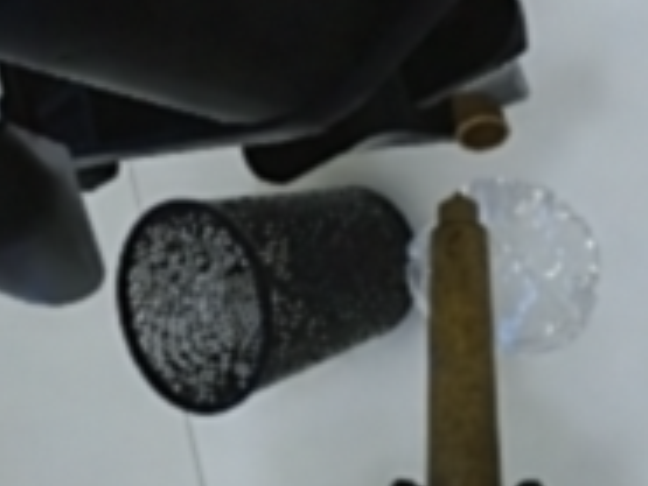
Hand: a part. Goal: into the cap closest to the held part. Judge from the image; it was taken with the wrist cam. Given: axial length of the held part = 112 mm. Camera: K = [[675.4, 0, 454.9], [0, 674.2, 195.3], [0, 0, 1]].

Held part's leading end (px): [458, 192]
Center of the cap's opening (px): [483, 135]
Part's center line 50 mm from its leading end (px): [462, 385]
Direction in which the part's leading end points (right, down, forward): [-0.01, -0.79, 0.61]
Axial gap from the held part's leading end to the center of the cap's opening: 17 mm
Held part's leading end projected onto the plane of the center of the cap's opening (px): [449, 139]
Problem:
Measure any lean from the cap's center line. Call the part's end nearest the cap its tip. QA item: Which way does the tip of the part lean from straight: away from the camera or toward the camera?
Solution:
The tip leans 4° away from the camera.
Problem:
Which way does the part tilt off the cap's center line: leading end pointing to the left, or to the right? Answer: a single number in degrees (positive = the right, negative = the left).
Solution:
+7
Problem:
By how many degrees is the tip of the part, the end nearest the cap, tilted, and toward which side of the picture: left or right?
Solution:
7° to the right
